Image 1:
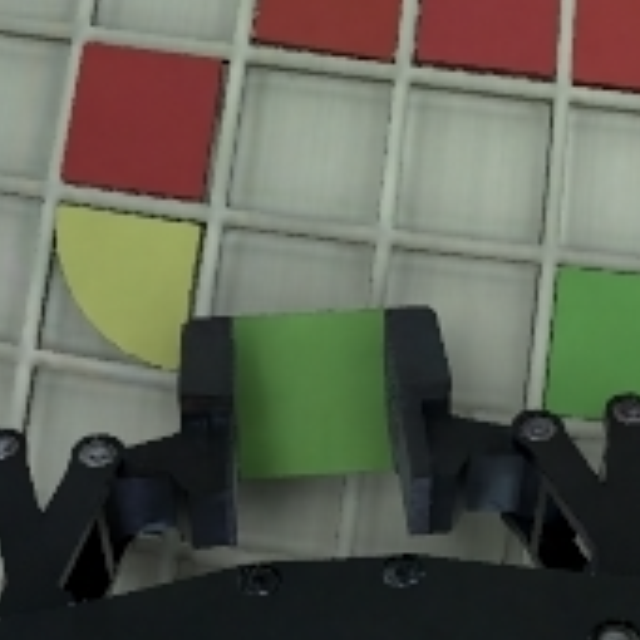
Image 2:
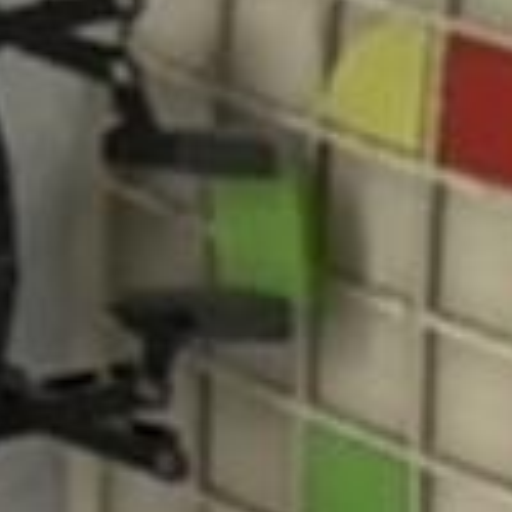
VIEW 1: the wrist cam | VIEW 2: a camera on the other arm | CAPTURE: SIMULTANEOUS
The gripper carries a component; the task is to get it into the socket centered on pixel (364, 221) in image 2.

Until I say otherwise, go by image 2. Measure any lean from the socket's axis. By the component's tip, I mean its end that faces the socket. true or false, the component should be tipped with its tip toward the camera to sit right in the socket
false
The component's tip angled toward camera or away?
toward
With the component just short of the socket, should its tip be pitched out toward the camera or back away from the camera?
Back away from the camera
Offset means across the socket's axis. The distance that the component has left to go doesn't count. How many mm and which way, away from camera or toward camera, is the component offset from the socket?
14.3 mm away from the camera.
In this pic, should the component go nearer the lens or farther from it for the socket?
Nearer
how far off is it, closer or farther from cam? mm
farther, 14.3 mm
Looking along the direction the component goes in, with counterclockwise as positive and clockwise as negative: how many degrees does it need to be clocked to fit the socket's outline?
-11°
